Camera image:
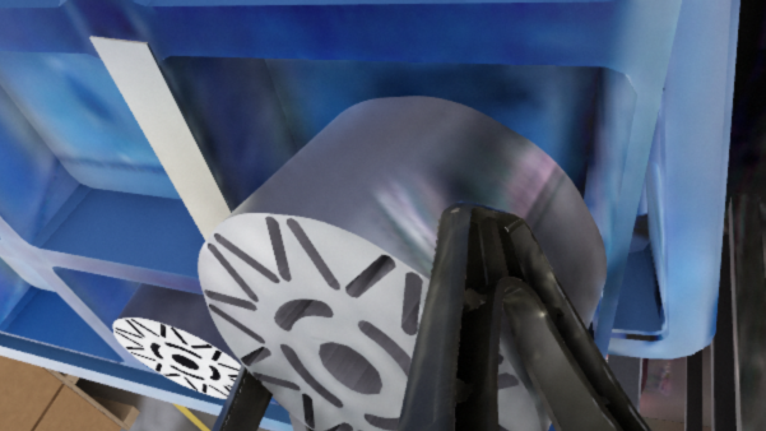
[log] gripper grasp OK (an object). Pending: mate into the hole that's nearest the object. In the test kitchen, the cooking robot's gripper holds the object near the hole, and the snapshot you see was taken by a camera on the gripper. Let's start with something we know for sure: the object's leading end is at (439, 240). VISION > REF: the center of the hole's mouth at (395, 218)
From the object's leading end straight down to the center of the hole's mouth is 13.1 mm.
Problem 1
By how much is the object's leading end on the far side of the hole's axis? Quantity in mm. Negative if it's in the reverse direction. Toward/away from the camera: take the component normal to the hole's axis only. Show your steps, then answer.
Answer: Leading end at (439, 240), hole at (395, 218)
Gap along the axis ≈ 13.1 mm
Pushed straight in, it lands at (452, 199)
Its miss has a component of 36.7 px towards the camera
Scale that way ≈ 2.44 px/mm
Offset = 36.7 / 2.44 = 15.0 mm
Final answer: -15.0

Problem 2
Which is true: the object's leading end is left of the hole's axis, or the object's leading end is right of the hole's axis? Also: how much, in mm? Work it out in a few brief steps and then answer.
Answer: Leading end at (439, 240), hole at (395, 218)
Gap along the axis ≈ 13.1 mm
Pushed straight in, it lands at (452, 199)
Its miss has a component of 47.5 px right
Scale that way ≈ 3.89 px/mm
Offset = 47.5 / 3.89 = 12.2 mm
Final answer: Right, 12.2 mm

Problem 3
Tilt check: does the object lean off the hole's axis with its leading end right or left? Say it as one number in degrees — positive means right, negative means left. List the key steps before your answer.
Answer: Leading end at (439, 240)
30 mm back along its center line: (376, 330)
If it were straight, that would be at (404, 351)
The difference has a component of 33.0 px left
At about 4.9 px/mm, that's 33.0 / 4.9 = 6.7 mm
Its back end leans asin(6.7 / 30) = 13° that way, so its leading end points right
Final answer: 13

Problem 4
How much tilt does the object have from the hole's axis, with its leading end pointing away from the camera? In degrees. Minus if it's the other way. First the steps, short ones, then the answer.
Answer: If it were straight, the object would be seen about 53° from end-on
It's seen about 48° from end-on
Its back end leans 53 - 48 = 5° towards the camera, so its leading end points away from the camera
Final answer: 5

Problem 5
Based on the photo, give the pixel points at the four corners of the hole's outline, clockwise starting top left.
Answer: (149, 54), (643, 66), (593, 350), (275, 292)

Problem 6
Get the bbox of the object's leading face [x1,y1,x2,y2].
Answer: [308, 95, 606, 353]

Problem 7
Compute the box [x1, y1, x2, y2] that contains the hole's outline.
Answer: [149, 54, 643, 350]
